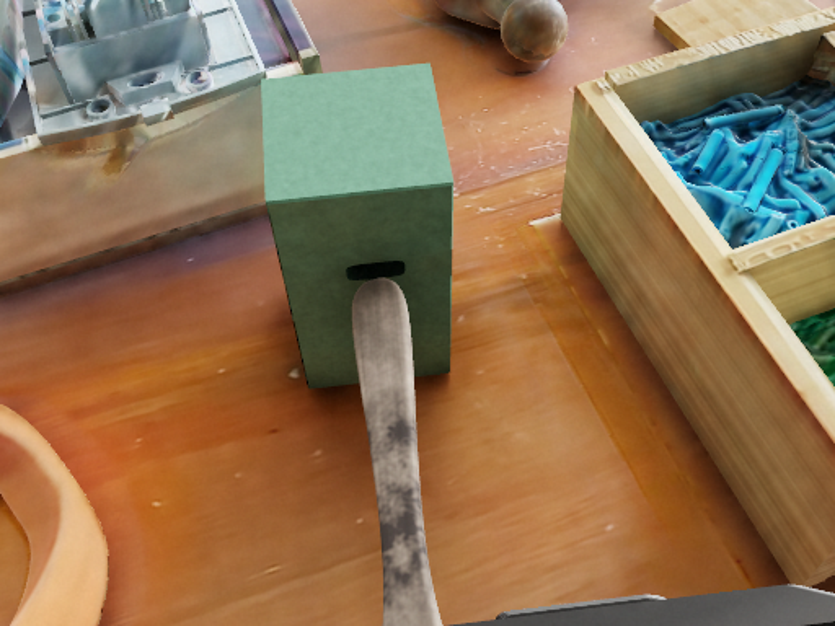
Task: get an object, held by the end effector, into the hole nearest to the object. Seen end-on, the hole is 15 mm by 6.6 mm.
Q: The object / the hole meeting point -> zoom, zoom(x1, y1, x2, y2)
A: zoom(220, 210, 520, 510)
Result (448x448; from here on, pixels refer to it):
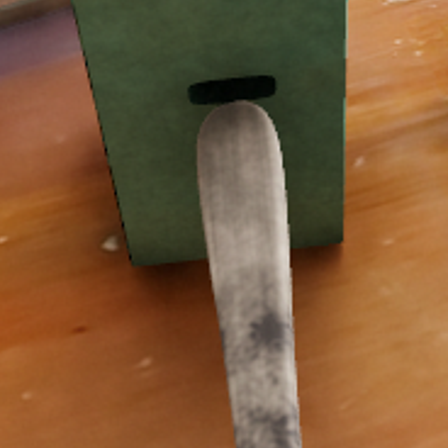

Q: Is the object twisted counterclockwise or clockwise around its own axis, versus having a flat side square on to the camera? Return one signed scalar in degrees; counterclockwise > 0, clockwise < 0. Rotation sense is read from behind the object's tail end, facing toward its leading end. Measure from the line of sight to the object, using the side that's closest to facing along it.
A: 10

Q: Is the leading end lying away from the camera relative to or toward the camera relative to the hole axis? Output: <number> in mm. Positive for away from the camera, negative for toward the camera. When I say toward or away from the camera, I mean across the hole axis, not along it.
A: 0.0

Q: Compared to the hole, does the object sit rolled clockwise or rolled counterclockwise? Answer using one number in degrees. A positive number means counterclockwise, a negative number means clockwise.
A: 10

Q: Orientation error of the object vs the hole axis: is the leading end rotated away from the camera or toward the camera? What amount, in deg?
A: 7 degrees away
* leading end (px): x=233, y=109
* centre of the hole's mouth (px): x=232, y=90
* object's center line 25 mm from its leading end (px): x=245, y=222
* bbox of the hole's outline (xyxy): [188, 75, 276, 104]
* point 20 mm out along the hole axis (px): x=244, y=186
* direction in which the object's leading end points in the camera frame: [-0.10, -0.73, 0.68]
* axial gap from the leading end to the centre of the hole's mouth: 4.1 mm
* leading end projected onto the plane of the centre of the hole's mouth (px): x=231, y=90
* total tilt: 7 degrees
